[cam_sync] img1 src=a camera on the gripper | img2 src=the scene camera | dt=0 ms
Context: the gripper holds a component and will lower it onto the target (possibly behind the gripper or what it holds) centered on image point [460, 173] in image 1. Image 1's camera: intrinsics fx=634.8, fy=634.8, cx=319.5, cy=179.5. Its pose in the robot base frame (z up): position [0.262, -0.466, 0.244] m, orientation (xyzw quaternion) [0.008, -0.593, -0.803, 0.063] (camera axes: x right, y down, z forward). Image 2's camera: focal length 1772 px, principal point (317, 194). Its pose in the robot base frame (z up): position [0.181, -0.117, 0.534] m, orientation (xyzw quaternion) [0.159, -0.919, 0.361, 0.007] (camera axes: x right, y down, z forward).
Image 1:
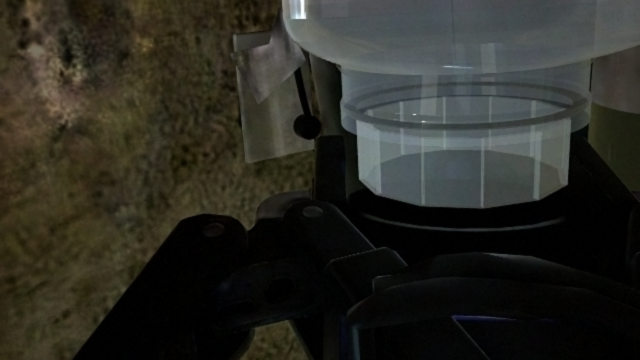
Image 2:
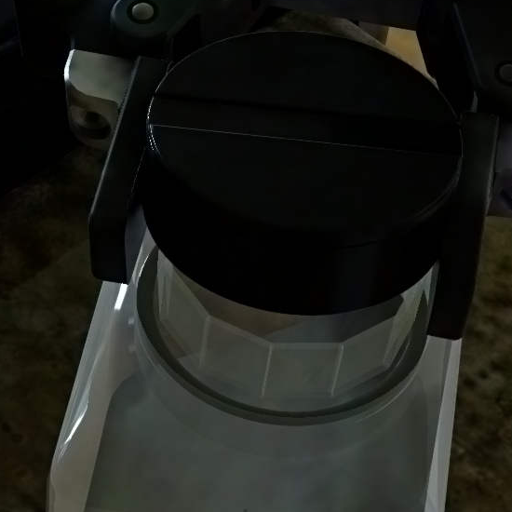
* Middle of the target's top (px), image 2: (295, 243)
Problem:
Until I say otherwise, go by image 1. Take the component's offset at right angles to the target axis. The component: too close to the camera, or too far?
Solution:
Too close
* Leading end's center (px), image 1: (458, 200)
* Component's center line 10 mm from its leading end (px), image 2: (301, 164)
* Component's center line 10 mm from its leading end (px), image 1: (457, 240)
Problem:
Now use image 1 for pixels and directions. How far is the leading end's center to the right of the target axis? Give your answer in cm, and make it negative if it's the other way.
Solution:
-0.1
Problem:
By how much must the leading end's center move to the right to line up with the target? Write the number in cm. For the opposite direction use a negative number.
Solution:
0.1
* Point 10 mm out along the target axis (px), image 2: (301, 207)
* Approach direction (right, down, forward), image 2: [-0.13, 0.66, 0.74]
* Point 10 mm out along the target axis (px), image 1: (460, 212)
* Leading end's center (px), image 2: (295, 206)
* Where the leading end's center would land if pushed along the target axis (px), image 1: (458, 178)
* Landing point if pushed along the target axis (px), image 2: (292, 226)
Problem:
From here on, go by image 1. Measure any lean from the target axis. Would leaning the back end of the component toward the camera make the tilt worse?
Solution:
Yes
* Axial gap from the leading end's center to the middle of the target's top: 0.5 cm
